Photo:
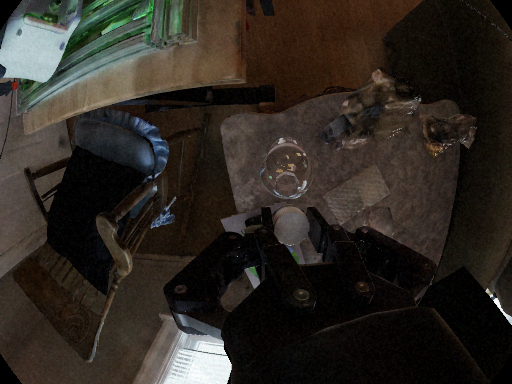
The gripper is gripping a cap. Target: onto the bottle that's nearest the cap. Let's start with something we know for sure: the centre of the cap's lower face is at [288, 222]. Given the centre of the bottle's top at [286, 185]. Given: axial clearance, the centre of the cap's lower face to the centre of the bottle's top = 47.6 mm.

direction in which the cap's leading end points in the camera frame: [-0.02, -0.19, 0.98]
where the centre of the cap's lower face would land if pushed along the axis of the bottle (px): [288, 199]
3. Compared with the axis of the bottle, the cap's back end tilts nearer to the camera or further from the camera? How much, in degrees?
9° nearer
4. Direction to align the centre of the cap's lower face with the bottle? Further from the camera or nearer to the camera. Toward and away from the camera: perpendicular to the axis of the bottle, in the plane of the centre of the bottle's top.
nearer
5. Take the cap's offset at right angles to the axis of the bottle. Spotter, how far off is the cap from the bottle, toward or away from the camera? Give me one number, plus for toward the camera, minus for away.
-15 mm
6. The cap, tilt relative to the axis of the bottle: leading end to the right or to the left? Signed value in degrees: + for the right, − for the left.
-10
